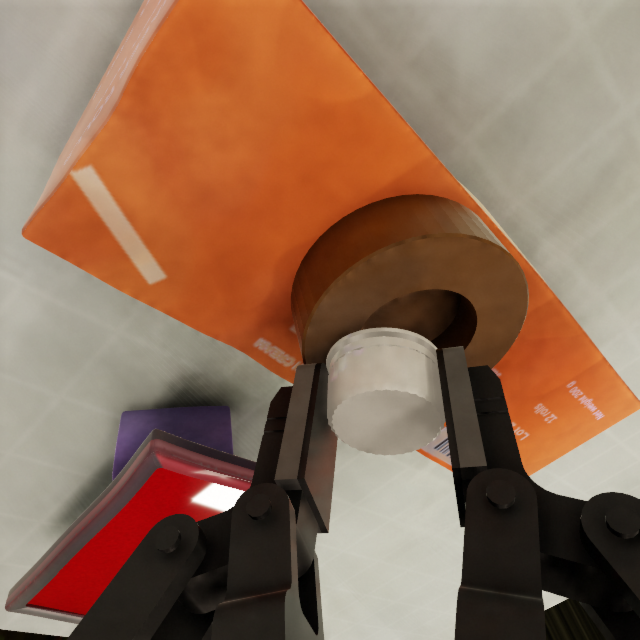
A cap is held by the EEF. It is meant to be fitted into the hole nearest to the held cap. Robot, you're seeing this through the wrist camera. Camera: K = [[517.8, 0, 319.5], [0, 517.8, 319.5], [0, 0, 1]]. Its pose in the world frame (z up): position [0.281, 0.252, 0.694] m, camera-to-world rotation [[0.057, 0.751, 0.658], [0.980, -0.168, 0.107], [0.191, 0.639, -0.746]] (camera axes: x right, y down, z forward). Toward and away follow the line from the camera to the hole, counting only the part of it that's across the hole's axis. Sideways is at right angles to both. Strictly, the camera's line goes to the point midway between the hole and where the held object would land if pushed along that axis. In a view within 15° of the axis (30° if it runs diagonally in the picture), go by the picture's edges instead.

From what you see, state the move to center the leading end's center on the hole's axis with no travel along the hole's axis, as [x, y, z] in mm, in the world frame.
[-4.7, 10.9, 0.0]

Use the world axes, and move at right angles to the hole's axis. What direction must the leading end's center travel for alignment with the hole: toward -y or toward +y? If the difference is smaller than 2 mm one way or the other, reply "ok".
+y

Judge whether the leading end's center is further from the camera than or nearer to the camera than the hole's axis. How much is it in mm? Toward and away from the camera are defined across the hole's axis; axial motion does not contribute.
Further, 0.8 mm
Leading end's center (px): (383, 367)

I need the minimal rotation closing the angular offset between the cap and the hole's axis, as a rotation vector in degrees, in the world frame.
[-16, 1, 0]
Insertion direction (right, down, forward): [-0.19, -0.64, 0.75]
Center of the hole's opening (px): (417, 336)

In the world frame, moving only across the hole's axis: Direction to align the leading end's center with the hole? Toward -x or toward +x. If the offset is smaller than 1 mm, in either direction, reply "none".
-x
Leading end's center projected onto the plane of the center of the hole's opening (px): (378, 355)

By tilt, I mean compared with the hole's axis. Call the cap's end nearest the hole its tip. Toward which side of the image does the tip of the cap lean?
Right
